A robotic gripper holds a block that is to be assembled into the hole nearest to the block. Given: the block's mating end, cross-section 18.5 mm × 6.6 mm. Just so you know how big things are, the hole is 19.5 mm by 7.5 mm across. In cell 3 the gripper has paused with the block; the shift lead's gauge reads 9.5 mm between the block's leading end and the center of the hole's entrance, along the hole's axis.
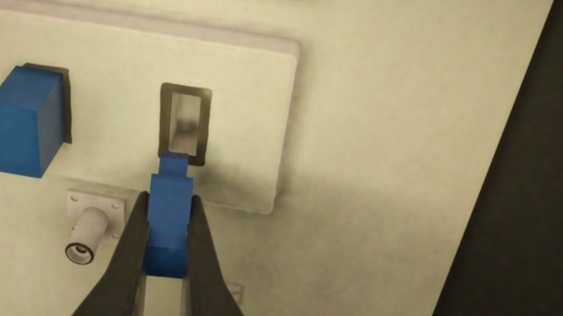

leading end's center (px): (171, 180)
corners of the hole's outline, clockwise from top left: (170, 91), (201, 96), (196, 158), (167, 153)
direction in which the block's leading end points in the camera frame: [0.06, -0.58, 0.81]
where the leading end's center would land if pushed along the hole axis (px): (179, 156)
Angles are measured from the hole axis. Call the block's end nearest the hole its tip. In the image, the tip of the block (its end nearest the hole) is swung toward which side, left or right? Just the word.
left
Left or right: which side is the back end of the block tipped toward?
Right
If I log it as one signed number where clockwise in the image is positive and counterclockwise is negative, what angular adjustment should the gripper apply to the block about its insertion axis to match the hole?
-2°
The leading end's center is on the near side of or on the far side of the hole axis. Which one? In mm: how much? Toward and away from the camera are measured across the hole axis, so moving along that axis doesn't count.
9.7 mm to the far side
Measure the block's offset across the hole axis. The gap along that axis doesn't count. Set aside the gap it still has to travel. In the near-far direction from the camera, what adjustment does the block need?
Move it nearer the camera.
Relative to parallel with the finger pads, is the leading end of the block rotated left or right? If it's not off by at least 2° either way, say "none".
none
